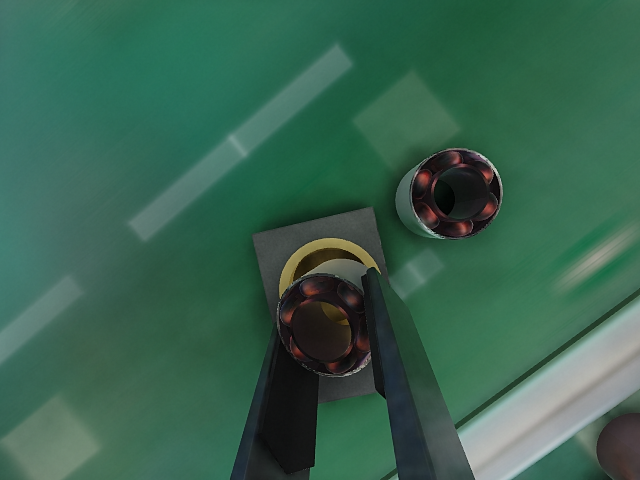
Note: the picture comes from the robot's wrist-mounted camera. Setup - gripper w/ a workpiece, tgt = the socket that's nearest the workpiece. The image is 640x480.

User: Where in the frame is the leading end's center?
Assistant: x=343, y=301
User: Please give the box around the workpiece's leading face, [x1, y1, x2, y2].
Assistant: [303, 258, 387, 342]
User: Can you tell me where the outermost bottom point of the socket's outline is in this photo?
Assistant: x=330, y=332
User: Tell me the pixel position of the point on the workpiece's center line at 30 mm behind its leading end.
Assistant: x=326, y=324
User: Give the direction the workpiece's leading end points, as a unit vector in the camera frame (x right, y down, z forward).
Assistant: [0.32, -0.13, 0.94]
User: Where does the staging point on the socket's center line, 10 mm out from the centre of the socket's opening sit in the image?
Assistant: x=330, y=294
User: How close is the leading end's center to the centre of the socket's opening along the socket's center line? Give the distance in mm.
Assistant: Unclear when looking along the axis: about 0 to 11 mm. A side view would settle it.
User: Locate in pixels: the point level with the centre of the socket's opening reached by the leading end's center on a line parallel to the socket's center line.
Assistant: x=343, y=297
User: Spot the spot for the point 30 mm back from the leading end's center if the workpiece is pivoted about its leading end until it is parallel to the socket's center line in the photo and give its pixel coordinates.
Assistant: x=346, y=319
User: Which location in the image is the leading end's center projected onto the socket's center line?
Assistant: x=330, y=293
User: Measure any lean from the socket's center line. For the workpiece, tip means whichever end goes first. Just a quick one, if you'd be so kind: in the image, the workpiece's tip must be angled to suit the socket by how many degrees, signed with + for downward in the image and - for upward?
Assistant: +5°
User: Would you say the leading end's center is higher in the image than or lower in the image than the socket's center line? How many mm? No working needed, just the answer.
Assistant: Lower, 4.2 mm
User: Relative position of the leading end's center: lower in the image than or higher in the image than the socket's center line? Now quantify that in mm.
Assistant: Lower, 4.2 mm
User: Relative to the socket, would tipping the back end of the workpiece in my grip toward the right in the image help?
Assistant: Yes
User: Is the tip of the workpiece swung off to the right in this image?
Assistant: Yes.
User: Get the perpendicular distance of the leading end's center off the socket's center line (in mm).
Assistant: 7.9 mm
